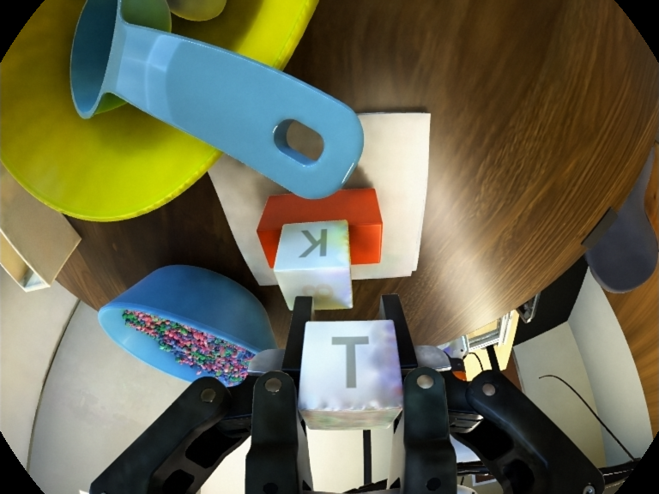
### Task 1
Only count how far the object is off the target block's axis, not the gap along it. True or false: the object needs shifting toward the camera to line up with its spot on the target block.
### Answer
True
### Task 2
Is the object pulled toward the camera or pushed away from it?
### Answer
pushed
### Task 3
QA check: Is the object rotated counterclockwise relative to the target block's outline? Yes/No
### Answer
No
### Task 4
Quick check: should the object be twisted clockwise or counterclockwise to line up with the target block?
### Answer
counterclockwise
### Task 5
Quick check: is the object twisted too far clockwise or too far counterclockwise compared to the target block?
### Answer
clockwise
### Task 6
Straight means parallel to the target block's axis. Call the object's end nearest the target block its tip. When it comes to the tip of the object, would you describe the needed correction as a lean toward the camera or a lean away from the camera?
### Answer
Toward
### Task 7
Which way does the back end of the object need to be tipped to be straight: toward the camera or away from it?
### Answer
The back end needs to be tipped away from the camera.
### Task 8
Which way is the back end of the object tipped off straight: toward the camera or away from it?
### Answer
The back end is tipped toward the camera.
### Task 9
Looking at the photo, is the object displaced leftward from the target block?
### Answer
No
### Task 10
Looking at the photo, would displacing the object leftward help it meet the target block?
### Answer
Yes
